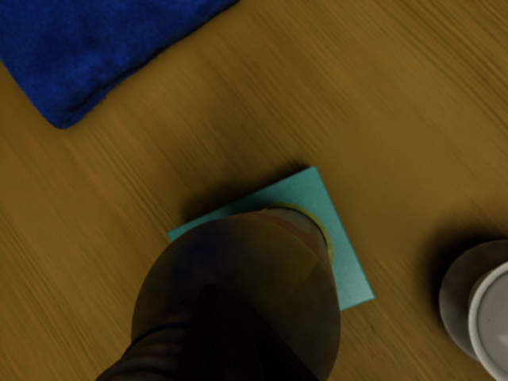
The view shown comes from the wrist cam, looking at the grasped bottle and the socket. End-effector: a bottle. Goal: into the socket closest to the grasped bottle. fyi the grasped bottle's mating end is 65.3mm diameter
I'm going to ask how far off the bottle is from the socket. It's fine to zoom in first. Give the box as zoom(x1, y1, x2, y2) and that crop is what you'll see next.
zoom(200, 150, 400, 350)
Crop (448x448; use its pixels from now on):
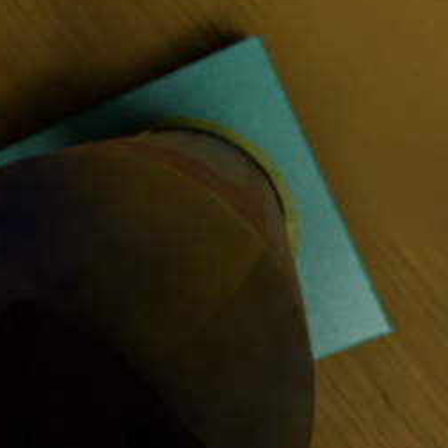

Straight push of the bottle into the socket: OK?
Yes. It's lined up and straight, so guide it straight in.
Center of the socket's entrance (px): (178, 233)
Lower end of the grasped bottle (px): (179, 233)
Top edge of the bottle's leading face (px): (179, 130)
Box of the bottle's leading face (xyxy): [79, 130, 284, 337]
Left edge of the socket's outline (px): (74, 230)

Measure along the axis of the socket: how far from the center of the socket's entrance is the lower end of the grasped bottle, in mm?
Hard to tell when looking along the axis: about 0 to 13 mm. A look from the side would settle it.
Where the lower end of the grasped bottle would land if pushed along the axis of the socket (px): (181, 230)
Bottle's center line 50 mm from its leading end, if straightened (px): (160, 267)
